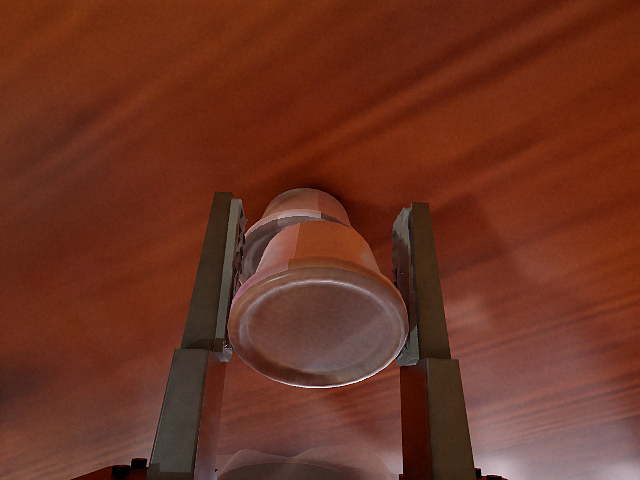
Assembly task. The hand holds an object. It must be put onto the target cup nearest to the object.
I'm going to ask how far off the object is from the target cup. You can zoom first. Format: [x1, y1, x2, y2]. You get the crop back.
[190, 90, 530, 430]
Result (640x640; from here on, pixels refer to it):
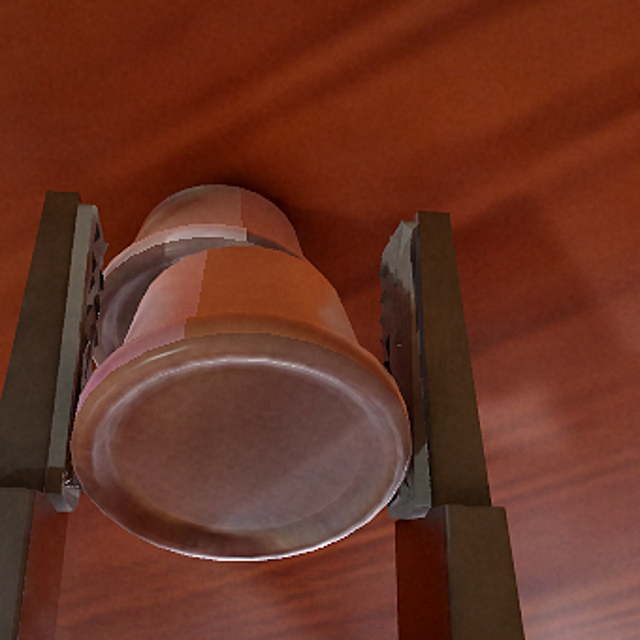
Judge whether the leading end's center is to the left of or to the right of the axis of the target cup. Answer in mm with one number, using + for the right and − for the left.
4.3
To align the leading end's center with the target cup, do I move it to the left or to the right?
left
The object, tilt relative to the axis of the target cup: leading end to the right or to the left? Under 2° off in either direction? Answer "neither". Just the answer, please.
neither
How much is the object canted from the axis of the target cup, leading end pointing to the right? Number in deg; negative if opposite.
-1
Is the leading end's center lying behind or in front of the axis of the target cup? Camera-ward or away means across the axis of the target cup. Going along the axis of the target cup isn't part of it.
in front
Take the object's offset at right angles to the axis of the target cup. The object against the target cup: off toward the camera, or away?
toward the camera
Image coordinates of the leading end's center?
(241, 326)
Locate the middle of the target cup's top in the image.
(211, 344)
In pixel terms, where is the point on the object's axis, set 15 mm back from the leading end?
(241, 401)
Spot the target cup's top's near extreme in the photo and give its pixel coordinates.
(215, 240)
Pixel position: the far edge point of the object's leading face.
(236, 399)
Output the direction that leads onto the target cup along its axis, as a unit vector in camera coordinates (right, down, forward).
[0.01, -0.62, 0.78]
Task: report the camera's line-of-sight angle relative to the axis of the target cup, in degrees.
43
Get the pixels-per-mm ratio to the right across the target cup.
6.2
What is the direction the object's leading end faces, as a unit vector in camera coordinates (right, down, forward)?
[0.00, -0.61, 0.79]
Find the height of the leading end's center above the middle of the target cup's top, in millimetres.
8.1
